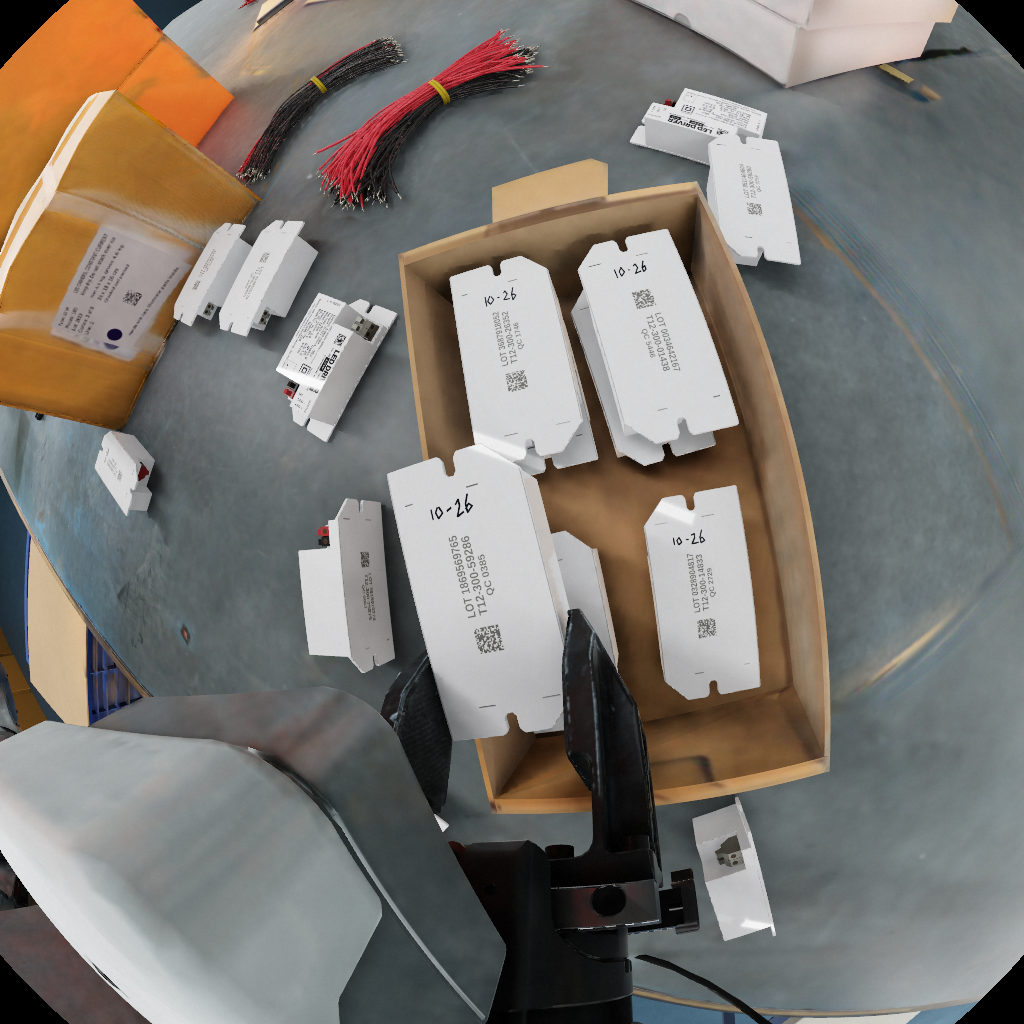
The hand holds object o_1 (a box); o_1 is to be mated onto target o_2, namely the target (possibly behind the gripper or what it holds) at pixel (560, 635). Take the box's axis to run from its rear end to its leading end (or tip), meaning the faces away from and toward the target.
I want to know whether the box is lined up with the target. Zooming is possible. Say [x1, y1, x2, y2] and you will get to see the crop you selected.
[240, 290, 750, 800]
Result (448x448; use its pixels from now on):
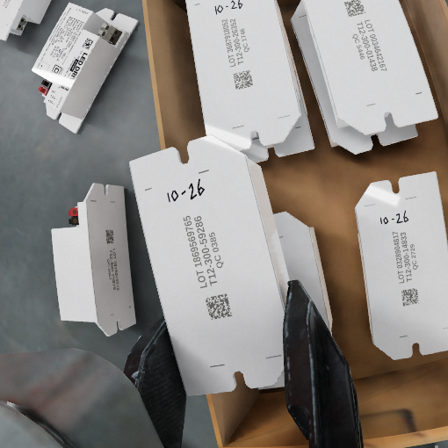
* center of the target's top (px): (281, 303)
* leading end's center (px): (230, 260)
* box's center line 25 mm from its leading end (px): (210, 269)
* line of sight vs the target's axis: 15 deg
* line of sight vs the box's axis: 16 deg
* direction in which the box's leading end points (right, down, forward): [0.24, 0.05, 0.97]
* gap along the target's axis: 37.2 mm
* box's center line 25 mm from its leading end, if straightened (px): (209, 269)
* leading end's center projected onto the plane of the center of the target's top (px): (252, 251)
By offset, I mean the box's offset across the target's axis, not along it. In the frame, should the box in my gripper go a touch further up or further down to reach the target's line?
down
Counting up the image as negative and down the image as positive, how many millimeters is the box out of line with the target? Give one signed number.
-24.2 mm
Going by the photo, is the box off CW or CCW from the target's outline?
It's off 2° CCW.
